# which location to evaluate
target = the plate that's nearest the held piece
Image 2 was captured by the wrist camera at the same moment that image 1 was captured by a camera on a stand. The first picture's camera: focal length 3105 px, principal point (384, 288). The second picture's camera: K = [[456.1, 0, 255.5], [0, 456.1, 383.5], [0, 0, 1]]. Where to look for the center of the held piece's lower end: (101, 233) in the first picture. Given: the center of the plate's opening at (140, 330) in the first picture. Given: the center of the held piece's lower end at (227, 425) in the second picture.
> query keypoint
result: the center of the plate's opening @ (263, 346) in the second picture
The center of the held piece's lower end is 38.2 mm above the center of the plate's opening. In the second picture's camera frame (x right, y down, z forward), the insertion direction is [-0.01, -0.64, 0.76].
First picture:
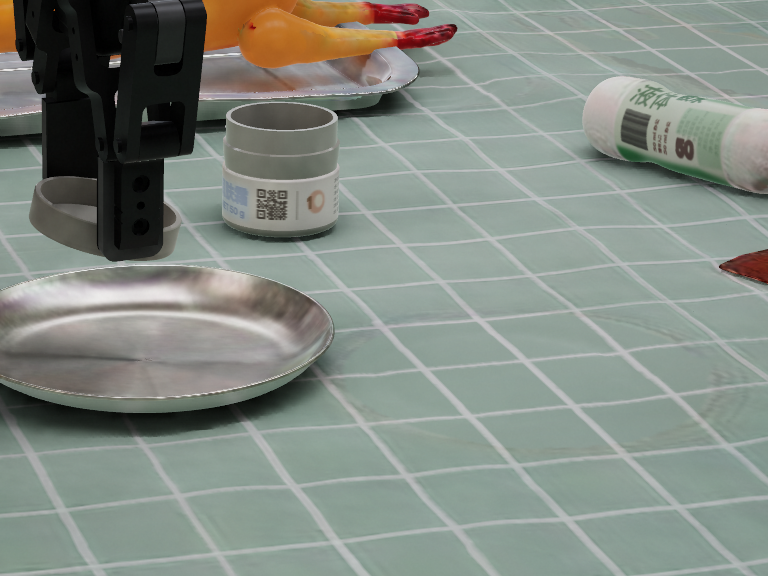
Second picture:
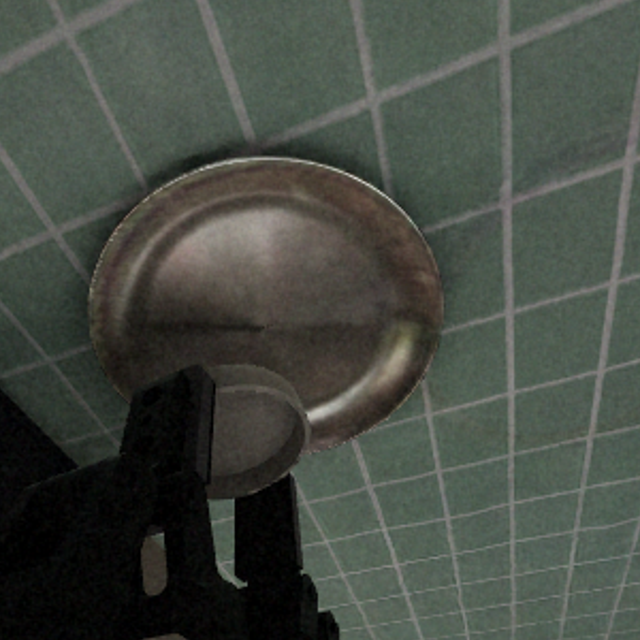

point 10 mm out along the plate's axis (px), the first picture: (140, 304)
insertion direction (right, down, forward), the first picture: [-0.03, 0.95, 0.32]
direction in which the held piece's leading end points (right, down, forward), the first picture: [-0.25, 0.92, 0.30]
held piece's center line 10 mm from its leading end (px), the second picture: (232, 445)
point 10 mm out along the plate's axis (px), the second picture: (264, 361)
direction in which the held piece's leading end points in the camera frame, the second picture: [-0.23, -0.62, 0.75]
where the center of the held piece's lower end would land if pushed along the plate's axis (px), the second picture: (230, 358)
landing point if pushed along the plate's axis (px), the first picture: (101, 334)
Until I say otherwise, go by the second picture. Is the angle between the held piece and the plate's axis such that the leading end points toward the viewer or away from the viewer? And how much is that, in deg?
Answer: away, 1 degree
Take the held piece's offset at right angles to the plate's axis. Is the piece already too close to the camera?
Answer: No
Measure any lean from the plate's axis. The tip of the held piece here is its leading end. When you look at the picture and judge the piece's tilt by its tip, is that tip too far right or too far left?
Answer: The tip is too far left.
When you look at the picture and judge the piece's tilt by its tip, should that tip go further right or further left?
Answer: The tip should go further right.
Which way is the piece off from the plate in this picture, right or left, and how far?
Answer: Left, 13.2 mm
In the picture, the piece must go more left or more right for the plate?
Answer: More right
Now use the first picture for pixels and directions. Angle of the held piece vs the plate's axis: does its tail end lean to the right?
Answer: yes
